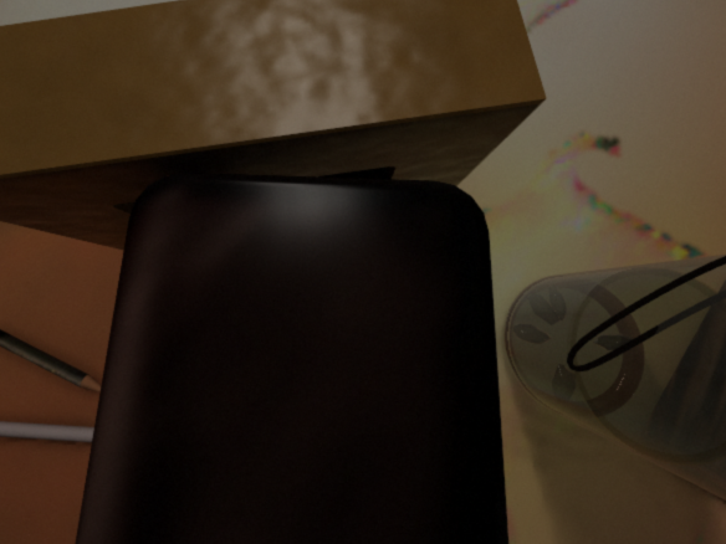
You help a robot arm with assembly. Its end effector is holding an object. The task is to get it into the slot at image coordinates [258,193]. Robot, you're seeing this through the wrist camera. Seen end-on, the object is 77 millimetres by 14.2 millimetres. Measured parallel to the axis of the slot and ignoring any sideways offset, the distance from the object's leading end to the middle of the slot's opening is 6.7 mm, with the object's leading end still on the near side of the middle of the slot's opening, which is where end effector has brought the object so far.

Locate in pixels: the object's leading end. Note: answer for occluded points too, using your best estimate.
(309, 182)
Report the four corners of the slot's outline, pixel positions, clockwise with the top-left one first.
(108, 205), (396, 165), (389, 182), (138, 217)
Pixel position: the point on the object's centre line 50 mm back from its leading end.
(297, 422)
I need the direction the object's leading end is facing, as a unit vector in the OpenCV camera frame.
[0.04, -0.96, 0.27]
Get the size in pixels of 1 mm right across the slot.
3.4
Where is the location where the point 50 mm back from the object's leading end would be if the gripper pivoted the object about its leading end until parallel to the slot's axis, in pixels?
(340, 420)
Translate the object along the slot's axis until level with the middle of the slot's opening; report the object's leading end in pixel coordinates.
(306, 156)
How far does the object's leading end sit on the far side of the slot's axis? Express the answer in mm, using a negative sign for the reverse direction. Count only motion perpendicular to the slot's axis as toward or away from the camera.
-28.5
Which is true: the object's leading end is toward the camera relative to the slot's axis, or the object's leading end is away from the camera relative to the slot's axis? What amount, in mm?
toward, 28.5 mm
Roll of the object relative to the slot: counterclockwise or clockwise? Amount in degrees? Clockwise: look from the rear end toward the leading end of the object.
clockwise, 1 deg
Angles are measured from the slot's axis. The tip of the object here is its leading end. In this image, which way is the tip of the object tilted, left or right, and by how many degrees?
Right, 10 degrees
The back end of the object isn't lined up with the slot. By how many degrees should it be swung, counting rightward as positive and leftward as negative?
+10°
